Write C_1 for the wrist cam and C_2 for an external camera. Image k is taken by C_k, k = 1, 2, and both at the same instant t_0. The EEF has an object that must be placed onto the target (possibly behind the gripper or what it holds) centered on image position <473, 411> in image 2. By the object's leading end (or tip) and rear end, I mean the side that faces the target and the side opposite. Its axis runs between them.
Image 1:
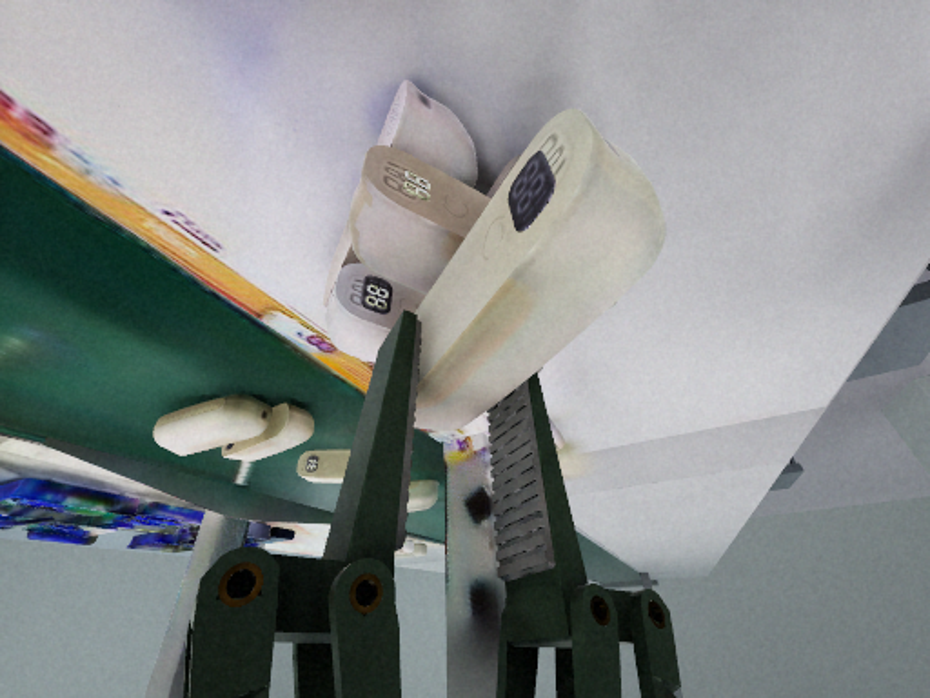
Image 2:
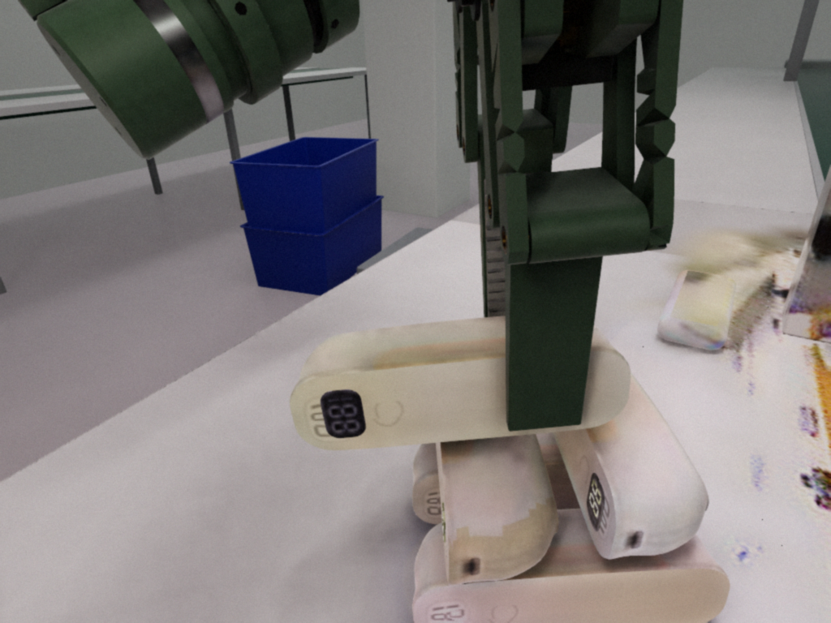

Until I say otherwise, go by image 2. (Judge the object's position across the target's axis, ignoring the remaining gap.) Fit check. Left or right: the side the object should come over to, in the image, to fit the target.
Right
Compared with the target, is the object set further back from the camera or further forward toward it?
Further forward
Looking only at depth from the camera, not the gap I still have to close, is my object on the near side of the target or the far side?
It's on the near side.
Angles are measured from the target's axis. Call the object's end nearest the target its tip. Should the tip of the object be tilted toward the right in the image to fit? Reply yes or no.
no
